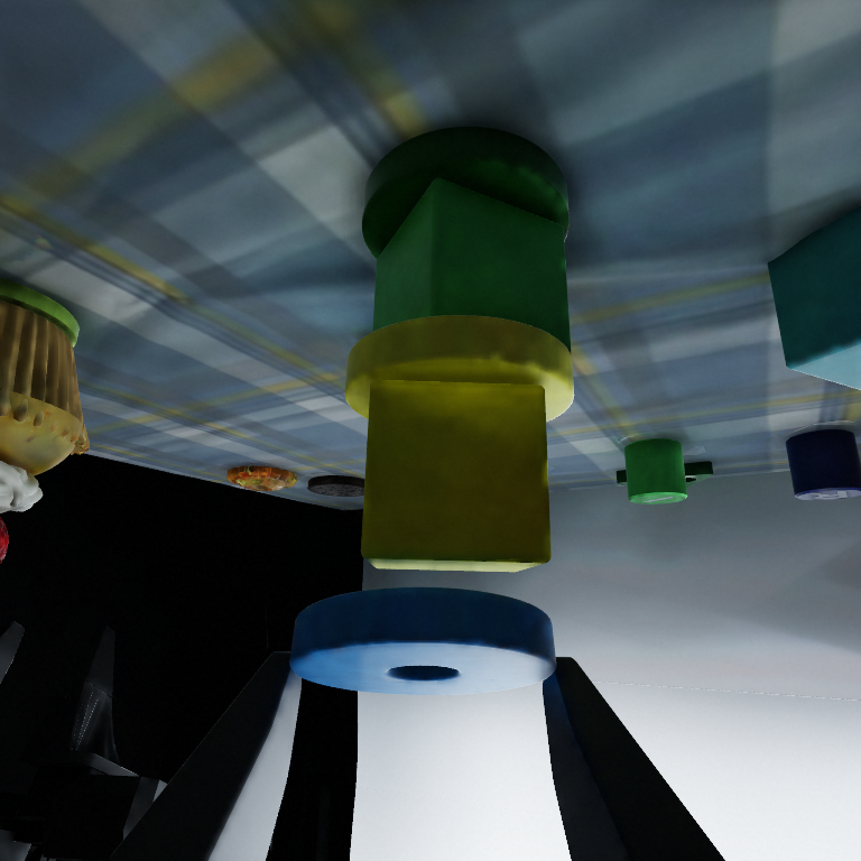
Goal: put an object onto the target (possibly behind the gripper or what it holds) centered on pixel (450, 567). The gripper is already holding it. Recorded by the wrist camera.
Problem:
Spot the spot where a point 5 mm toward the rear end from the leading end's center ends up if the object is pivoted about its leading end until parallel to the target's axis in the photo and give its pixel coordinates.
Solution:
(423, 657)
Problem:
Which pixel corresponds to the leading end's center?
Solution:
(423, 626)
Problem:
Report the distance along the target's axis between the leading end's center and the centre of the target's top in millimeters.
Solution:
10.2 mm
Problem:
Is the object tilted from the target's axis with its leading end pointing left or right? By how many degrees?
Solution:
0.9 degrees left
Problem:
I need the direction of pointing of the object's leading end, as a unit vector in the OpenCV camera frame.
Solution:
[0.01, -0.83, 0.55]
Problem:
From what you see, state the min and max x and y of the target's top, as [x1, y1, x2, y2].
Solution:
[359, 558, 554, 574]
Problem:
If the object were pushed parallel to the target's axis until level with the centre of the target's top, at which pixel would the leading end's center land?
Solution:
(425, 566)
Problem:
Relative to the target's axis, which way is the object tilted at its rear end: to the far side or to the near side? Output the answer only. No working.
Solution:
near side
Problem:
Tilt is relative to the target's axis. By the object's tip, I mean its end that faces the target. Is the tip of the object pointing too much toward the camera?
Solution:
No
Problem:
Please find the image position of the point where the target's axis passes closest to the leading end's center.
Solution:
(449, 627)
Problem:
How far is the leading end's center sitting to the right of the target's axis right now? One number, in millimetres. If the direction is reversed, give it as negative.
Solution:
-4.5
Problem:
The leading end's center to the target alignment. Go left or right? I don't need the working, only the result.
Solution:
right
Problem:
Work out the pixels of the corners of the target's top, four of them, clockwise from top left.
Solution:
(359, 558), (554, 562), (518, 574), (370, 570)
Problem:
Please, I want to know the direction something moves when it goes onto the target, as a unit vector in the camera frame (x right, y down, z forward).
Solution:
[0.02, -0.95, 0.30]
